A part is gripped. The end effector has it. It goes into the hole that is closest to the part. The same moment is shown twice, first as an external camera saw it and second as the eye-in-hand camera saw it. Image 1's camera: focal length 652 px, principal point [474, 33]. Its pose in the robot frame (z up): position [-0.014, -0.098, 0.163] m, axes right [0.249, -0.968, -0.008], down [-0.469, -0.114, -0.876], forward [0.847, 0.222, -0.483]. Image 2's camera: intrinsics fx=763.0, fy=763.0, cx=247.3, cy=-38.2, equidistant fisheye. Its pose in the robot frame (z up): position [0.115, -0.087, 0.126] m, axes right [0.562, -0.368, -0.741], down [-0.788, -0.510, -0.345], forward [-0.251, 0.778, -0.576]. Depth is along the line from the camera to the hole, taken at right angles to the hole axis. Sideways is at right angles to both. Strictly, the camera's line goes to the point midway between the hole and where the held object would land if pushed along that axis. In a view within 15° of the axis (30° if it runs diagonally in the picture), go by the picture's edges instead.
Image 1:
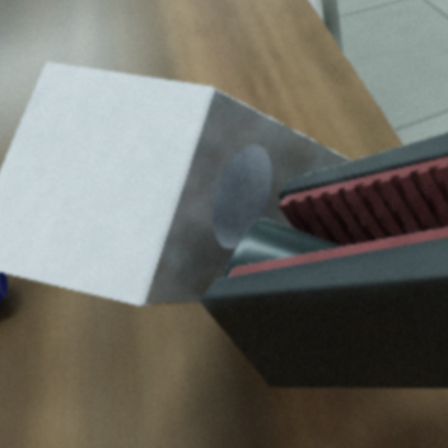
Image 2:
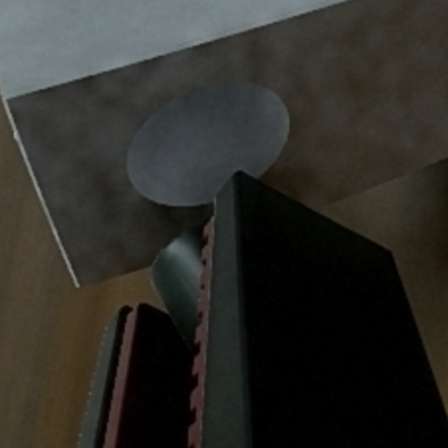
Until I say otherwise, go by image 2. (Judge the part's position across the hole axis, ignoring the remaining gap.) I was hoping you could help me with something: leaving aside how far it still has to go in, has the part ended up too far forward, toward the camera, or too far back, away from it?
back

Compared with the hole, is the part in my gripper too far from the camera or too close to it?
It's too far from the camera.

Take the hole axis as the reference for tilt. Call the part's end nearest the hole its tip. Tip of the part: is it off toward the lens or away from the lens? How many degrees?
Toward the lens, 7°

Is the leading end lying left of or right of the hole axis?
Left

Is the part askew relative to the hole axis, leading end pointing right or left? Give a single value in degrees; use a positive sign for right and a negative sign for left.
-6

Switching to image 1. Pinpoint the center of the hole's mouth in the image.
[244, 195]

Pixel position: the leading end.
[246, 260]

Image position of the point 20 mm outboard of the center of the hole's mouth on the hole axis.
[333, 212]

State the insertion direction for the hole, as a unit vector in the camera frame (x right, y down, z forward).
[-0.97, -0.11, 0.22]

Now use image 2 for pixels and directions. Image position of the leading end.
[209, 250]

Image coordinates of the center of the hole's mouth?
[210, 148]

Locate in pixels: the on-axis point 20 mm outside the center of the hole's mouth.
[274, 275]

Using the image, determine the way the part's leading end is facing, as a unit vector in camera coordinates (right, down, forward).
[-0.48, -0.56, 0.67]

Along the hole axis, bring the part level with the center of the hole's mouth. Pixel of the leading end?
[192, 214]

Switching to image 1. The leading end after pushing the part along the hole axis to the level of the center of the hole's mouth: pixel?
[217, 254]
